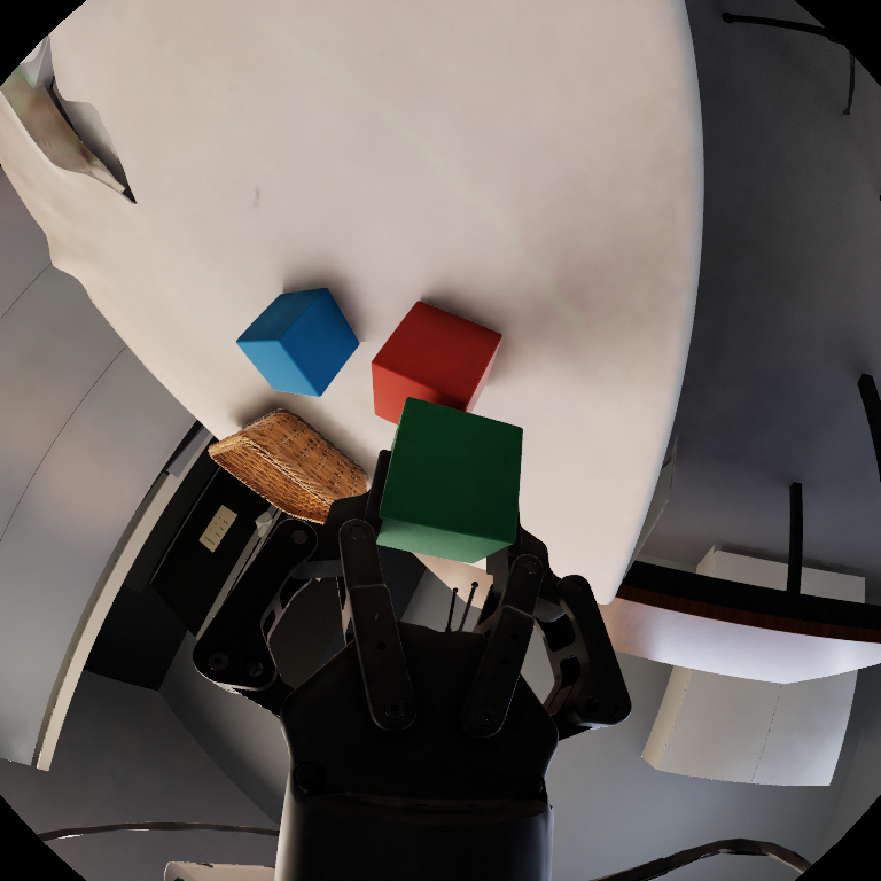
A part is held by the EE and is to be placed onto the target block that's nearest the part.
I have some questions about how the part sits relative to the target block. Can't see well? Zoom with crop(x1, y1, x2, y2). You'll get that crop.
crop(360, 290, 750, 680)
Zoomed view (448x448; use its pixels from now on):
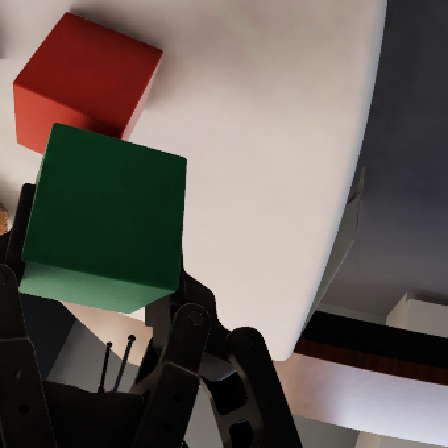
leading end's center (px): x=105, y=169
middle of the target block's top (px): x=62, y=138
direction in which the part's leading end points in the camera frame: [0.15, -0.86, 0.48]
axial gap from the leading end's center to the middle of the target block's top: 12 mm
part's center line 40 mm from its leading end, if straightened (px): x=60, y=257
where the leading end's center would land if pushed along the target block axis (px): x=116, y=146

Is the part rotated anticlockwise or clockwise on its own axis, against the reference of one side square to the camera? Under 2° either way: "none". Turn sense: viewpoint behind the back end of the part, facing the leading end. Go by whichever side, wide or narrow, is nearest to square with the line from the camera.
clockwise

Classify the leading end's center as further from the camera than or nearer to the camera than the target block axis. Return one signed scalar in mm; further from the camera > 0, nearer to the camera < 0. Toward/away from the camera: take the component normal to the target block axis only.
-16

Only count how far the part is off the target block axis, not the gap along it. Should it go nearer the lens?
No

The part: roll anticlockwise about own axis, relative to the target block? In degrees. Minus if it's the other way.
-7

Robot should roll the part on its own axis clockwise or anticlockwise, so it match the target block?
anticlockwise
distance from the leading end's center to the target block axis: 27 mm
